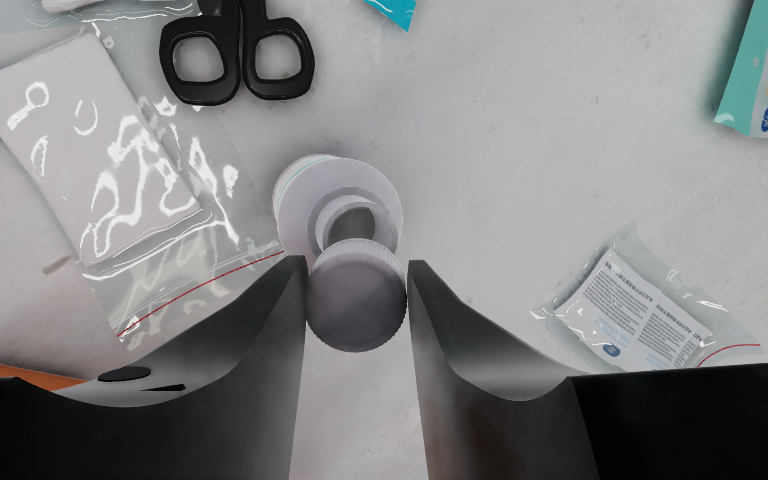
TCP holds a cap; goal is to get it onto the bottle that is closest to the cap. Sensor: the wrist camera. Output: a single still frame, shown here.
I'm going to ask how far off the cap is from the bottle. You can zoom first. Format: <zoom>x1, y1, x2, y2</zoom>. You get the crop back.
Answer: <zoom>190, 140, 490, 440</zoom>
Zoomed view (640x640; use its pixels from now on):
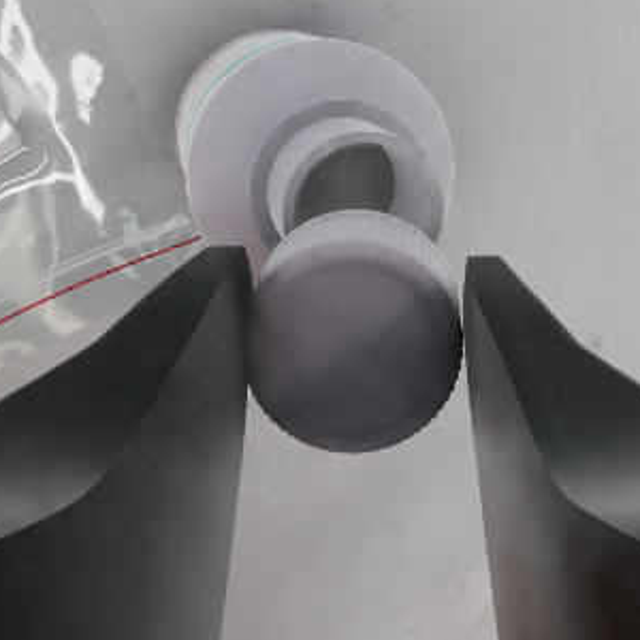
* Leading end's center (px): (356, 309)
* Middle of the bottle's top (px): (364, 213)
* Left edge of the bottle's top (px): (281, 216)
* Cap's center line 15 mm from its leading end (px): (352, 339)
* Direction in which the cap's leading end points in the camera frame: [-0.01, -0.17, 0.99]
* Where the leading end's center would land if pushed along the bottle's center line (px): (352, 304)
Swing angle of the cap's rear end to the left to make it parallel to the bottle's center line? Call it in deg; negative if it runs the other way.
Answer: -12
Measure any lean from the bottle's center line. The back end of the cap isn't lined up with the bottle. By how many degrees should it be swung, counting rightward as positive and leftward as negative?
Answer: +12°
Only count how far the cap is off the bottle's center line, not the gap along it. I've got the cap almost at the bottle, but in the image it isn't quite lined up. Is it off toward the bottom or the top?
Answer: bottom
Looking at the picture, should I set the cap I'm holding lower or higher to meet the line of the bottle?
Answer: higher
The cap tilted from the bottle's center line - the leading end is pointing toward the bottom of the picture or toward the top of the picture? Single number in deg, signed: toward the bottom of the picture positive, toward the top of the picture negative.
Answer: 1
